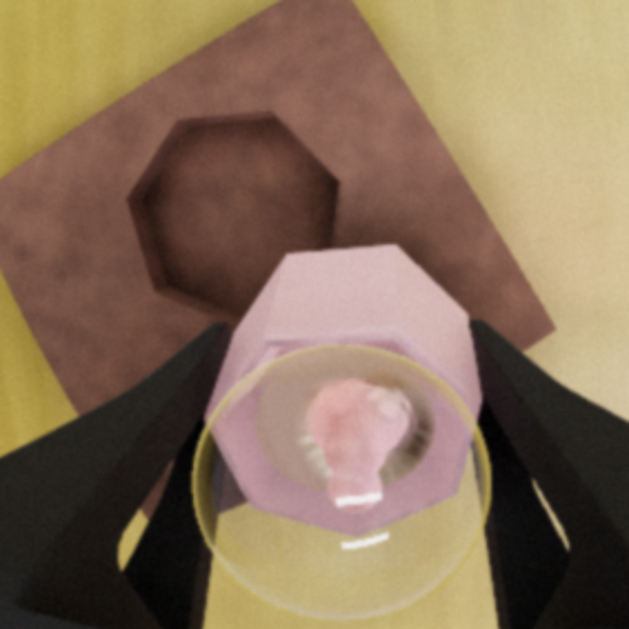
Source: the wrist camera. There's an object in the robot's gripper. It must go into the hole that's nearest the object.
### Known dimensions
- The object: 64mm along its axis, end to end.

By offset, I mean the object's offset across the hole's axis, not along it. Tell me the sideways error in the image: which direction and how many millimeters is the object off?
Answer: Right, 29.0 mm

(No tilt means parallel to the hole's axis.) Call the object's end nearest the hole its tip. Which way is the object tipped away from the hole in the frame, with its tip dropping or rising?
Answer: rising

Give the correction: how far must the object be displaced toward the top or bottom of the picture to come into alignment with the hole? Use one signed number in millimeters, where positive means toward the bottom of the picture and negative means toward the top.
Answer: -26.9 mm

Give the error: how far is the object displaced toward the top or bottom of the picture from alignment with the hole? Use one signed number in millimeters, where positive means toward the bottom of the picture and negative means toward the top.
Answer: +26.9 mm
